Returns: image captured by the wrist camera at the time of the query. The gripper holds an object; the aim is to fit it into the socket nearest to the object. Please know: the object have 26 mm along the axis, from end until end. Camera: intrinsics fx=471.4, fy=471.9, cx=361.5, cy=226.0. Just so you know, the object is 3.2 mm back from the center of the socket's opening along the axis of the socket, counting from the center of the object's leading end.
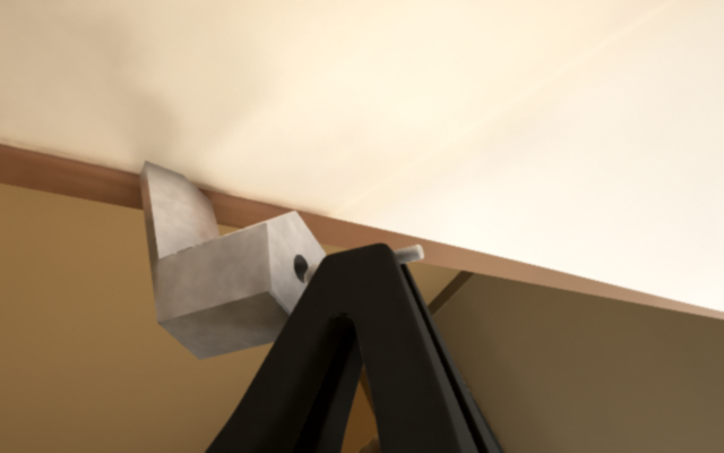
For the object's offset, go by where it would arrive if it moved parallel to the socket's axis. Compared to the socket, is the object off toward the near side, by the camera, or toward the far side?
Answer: Toward the near side, 4.2 mm.
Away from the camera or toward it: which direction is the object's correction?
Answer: Away from the camera.
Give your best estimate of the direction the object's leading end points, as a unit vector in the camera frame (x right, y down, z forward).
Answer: [-0.86, 0.24, 0.44]
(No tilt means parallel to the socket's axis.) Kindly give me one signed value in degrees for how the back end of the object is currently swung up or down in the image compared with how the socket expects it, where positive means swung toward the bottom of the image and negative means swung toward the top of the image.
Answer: +2°
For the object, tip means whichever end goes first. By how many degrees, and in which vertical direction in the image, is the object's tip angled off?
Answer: 2° up
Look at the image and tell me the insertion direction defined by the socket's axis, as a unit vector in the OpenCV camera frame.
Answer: [-0.90, 0.28, 0.34]
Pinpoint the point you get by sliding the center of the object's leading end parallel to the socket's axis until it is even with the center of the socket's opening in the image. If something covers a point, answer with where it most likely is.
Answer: (296, 282)
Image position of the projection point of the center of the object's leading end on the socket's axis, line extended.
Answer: (314, 265)
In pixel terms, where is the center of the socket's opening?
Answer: (301, 268)
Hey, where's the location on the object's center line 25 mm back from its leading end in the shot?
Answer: (416, 253)
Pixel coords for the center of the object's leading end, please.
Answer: (308, 279)
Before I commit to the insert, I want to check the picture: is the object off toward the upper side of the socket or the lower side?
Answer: It's off toward the lower side in the picture.
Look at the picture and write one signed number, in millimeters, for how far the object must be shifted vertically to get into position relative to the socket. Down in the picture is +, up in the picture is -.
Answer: -2.6 mm
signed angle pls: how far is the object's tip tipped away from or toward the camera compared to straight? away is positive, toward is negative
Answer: +6°
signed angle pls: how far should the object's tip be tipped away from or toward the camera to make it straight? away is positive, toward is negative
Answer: -6°
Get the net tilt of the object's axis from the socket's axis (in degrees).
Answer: 6°
